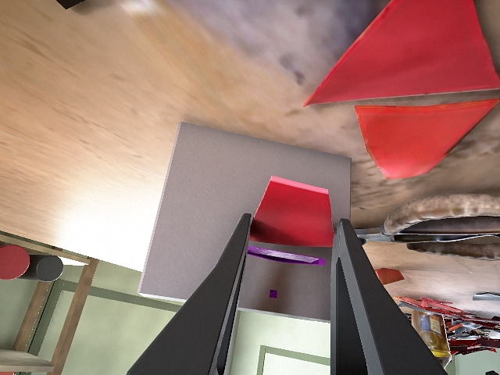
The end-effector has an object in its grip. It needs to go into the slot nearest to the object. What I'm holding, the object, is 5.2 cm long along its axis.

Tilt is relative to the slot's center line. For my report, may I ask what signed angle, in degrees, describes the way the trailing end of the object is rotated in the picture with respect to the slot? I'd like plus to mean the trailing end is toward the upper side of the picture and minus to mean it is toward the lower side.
+12°

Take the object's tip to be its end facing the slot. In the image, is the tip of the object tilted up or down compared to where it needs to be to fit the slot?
down

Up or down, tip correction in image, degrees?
Up 12°

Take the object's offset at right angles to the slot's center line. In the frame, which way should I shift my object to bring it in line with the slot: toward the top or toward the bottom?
bottom

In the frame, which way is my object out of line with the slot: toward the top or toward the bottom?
top

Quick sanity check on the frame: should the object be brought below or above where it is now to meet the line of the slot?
Below

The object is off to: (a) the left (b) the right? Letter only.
b

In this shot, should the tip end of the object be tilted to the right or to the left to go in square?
It should be tilted to the left.
